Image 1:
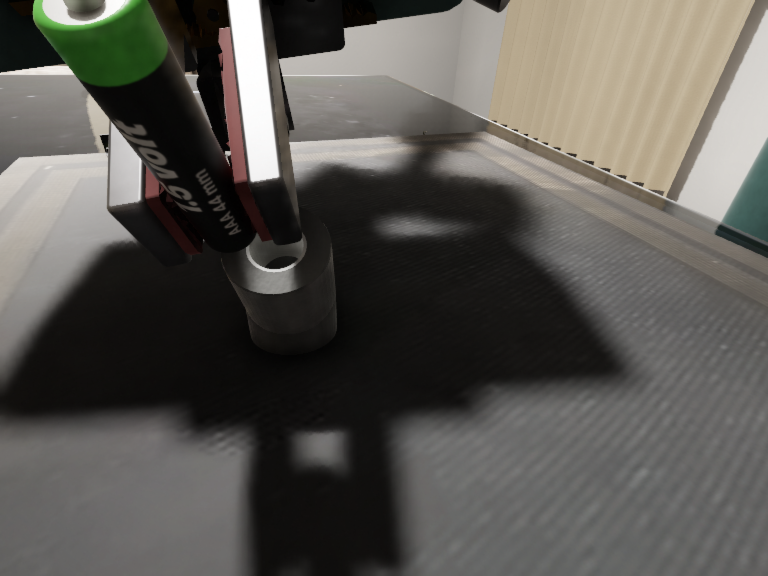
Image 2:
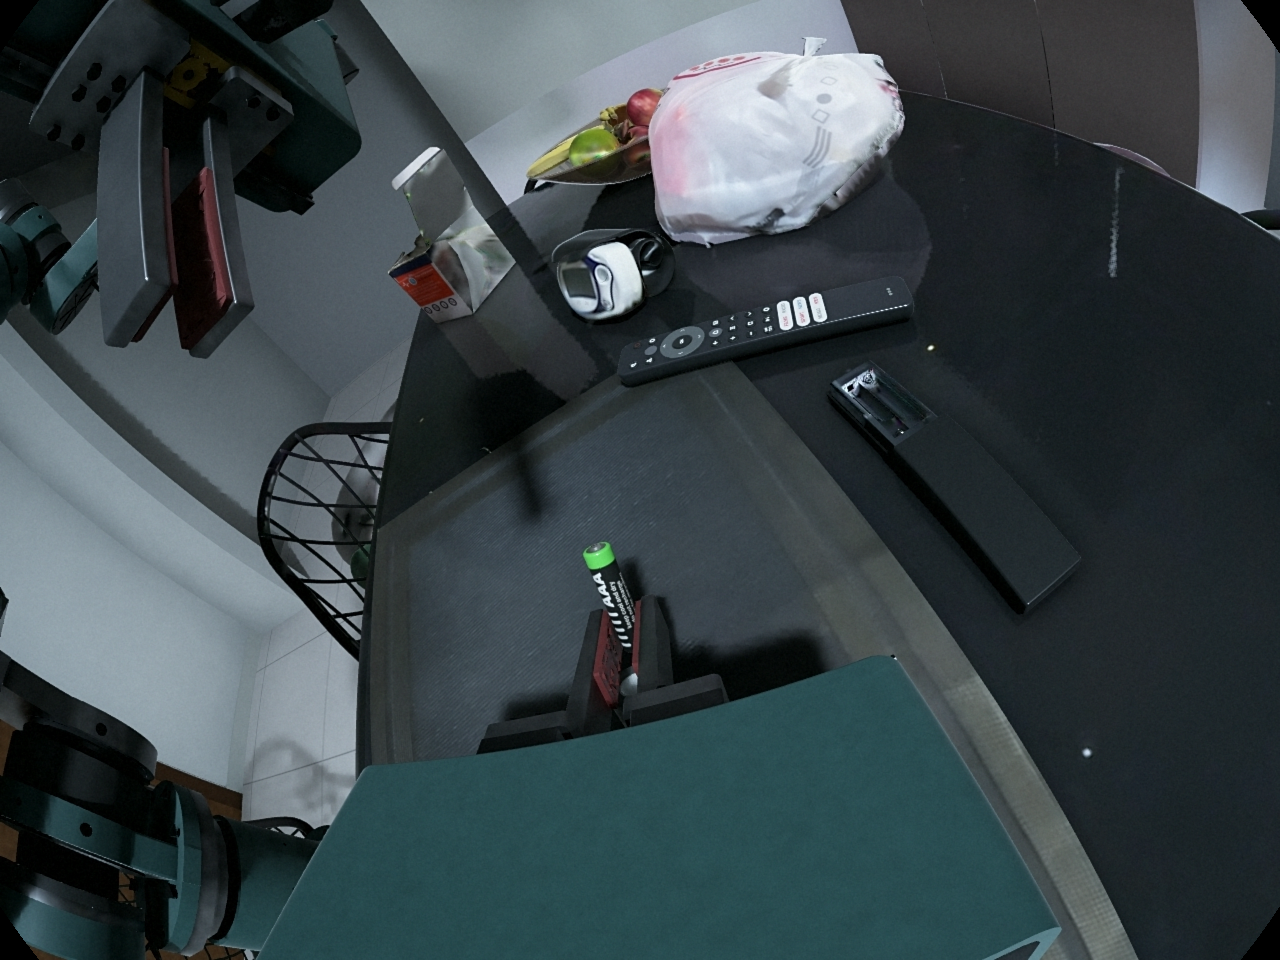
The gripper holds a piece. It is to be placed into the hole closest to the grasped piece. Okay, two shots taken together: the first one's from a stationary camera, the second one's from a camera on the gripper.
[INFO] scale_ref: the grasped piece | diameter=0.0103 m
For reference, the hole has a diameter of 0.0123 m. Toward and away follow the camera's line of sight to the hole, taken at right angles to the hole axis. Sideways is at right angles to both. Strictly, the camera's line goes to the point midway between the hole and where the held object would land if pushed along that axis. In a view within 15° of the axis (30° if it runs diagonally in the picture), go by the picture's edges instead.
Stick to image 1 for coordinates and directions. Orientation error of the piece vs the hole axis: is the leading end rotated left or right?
Right
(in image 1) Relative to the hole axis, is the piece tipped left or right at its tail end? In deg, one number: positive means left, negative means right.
4
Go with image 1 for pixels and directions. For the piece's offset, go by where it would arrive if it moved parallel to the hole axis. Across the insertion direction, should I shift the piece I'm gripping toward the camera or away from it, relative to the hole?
I should shift it away from the camera.
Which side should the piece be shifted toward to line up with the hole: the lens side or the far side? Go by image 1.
the far side
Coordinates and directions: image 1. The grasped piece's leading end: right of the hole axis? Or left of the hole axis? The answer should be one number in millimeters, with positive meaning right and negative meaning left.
-7.5
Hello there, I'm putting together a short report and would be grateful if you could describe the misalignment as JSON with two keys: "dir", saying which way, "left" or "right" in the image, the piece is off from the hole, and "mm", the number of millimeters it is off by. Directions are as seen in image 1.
{"dir": "left", "mm": 7.5}
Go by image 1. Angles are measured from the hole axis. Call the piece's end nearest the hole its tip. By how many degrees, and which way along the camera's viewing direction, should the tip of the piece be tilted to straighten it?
4° toward the camera
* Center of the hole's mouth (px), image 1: (276, 246)
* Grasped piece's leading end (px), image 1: (231, 231)
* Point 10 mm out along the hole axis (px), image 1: (268, 219)
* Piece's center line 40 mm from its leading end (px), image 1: (105, 30)
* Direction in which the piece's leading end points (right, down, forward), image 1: [-0.02, 0.39, 0.92]
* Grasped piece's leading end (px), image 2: (636, 645)
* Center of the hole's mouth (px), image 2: (635, 684)
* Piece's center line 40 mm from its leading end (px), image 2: (599, 556)
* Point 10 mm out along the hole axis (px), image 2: (624, 666)
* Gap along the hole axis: 14.3 mm
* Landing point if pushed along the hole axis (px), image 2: (651, 671)
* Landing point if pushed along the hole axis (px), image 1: (248, 268)
